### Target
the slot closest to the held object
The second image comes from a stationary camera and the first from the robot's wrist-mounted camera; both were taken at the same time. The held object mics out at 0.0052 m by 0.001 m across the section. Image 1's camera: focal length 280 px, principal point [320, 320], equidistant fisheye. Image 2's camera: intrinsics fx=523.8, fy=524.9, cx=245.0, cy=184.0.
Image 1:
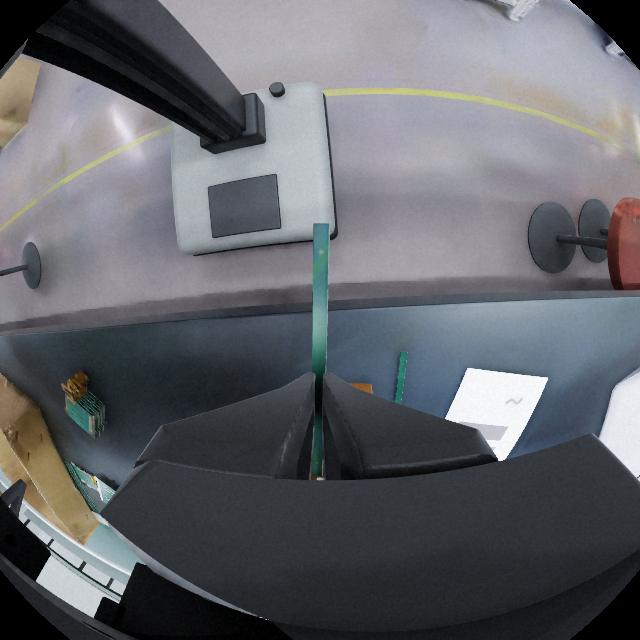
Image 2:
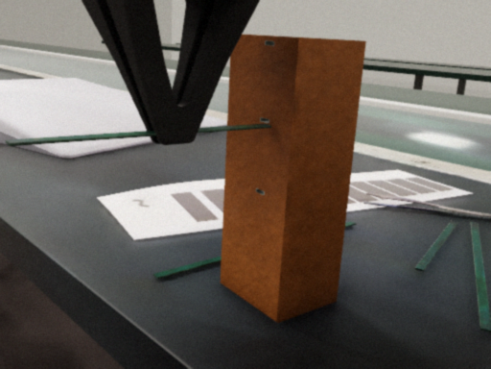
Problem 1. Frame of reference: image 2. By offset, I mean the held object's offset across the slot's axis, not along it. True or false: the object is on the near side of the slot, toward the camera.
True
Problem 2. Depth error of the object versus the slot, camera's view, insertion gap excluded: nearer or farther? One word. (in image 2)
nearer
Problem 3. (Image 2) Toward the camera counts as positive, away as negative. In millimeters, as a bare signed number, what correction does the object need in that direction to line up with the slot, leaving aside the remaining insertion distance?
-2.7
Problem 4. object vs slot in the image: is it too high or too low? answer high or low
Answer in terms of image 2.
low
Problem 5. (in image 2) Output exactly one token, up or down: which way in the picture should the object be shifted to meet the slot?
up
